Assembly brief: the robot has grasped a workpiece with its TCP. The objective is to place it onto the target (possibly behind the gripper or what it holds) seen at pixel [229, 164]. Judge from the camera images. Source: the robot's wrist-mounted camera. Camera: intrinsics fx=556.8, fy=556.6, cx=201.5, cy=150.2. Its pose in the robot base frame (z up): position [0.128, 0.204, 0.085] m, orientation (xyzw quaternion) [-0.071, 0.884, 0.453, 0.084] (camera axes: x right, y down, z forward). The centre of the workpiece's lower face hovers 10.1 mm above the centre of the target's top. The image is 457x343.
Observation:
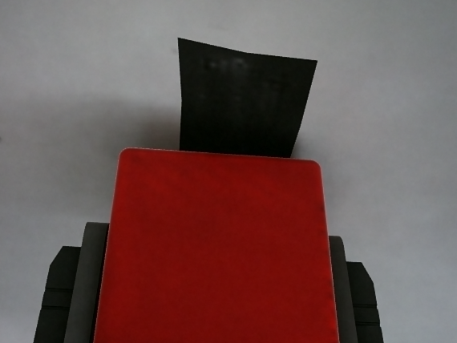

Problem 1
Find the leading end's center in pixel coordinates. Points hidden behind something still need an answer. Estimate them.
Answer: (212, 199)
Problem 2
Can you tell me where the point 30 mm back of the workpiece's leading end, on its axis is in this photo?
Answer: (209, 311)
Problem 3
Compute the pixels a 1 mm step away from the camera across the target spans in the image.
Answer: 2.1
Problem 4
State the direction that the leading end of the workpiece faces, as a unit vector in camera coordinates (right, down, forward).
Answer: [0.03, -0.83, 0.56]
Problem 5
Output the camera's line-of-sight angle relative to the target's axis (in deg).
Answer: 56°
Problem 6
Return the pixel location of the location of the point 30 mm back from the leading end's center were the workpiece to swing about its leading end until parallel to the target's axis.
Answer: (186, 307)
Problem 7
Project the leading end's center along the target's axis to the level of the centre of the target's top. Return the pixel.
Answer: (219, 168)
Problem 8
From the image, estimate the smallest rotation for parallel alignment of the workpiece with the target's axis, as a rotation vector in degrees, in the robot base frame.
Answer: [2, 11, 0]
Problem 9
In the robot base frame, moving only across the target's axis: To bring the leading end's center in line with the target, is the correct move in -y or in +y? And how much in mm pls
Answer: -y, 2.7 mm
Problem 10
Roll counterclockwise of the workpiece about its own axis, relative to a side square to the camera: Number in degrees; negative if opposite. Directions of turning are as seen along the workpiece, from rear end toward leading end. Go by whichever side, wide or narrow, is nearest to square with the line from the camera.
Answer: -5
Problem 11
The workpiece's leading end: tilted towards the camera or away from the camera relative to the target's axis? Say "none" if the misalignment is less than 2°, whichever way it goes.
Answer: none
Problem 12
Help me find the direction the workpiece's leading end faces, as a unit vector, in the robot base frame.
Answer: [0.18, -0.03, -0.98]
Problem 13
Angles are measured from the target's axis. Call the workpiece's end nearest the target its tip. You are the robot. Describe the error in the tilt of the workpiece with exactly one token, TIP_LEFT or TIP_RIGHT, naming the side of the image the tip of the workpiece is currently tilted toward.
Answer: TIP_LEFT
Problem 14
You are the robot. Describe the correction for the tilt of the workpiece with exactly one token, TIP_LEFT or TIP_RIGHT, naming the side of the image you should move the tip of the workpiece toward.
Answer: TIP_RIGHT
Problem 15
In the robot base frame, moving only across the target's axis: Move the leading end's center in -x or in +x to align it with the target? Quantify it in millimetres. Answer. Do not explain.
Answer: -x, 2.5 mm
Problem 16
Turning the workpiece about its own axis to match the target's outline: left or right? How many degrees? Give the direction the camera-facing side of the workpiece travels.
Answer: Left, 2°
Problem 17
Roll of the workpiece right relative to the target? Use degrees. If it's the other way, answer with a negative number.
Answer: 2
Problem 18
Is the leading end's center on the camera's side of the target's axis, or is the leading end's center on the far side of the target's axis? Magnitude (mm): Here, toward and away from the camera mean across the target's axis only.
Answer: Far side, 2.8 mm
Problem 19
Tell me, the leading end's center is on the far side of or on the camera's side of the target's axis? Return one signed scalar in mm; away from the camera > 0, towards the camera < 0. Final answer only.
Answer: 2.8
